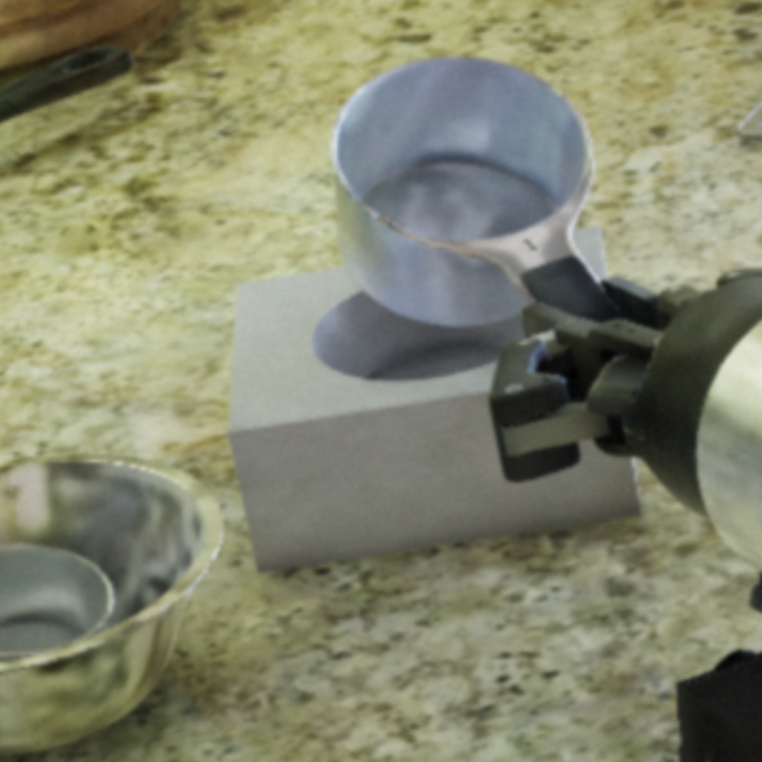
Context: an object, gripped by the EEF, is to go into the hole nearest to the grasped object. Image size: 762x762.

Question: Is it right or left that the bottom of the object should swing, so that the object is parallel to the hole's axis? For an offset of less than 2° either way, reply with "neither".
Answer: Right
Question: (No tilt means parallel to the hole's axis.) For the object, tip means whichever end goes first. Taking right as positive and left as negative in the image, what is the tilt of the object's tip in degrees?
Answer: -10°
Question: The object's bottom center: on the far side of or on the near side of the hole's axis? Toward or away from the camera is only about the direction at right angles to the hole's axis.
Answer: Far side
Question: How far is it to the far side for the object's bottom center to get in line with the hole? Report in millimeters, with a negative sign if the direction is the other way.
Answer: -13.2
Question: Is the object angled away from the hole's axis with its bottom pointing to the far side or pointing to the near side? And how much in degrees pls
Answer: Far side, 23°
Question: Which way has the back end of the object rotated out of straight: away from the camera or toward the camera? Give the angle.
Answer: Toward the camera, 23°
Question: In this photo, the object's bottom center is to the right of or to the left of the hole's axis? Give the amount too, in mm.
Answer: Right, 11.9 mm
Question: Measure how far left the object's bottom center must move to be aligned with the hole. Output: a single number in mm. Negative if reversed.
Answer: +11.9
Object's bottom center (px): (454,242)
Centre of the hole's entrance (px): (433,322)
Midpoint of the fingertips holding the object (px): (575,322)
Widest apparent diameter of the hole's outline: 246 px
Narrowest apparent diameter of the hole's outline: 106 px
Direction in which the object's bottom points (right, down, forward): [-0.01, 0.64, 0.77]
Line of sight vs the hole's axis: 64°
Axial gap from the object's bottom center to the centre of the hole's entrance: 21.9 mm
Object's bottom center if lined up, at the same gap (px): (422,265)
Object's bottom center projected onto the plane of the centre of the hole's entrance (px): (464,299)
